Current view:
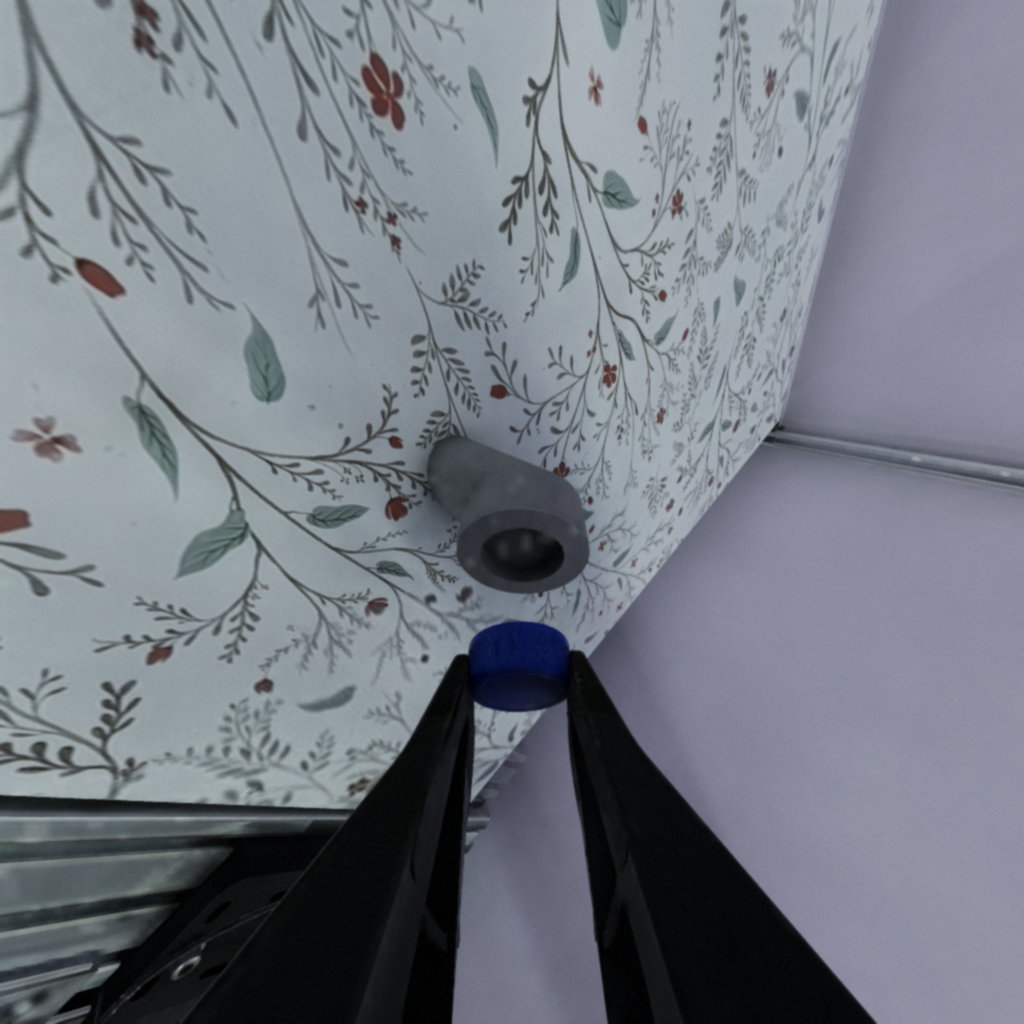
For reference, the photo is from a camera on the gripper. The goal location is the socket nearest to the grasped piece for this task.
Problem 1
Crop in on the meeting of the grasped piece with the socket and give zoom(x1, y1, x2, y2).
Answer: zoom(410, 460, 690, 740)
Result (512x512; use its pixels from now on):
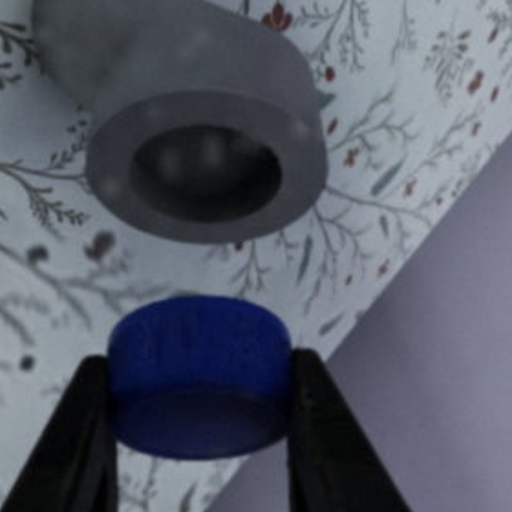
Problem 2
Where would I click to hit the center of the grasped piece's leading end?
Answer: [199, 346]
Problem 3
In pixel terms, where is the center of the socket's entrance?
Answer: [204, 178]
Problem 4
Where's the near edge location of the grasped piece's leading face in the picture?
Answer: [200, 294]
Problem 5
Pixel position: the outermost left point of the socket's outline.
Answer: [127, 175]
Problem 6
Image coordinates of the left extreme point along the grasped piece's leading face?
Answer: [107, 347]
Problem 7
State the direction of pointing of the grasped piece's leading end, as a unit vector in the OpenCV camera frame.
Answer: [-0.01, -0.63, 0.78]
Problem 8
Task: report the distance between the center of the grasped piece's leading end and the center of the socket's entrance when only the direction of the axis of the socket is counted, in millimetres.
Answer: 35 mm
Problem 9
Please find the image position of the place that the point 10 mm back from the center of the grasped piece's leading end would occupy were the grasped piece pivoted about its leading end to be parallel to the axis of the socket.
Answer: [196, 411]
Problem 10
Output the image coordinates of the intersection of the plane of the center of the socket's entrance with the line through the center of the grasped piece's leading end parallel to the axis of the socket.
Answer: [204, 179]
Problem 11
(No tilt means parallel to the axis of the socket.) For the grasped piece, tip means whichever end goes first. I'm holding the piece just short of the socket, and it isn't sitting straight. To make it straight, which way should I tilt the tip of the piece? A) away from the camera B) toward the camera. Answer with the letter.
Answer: B
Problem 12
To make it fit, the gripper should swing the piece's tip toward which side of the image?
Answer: Right
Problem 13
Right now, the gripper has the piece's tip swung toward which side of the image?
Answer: Left
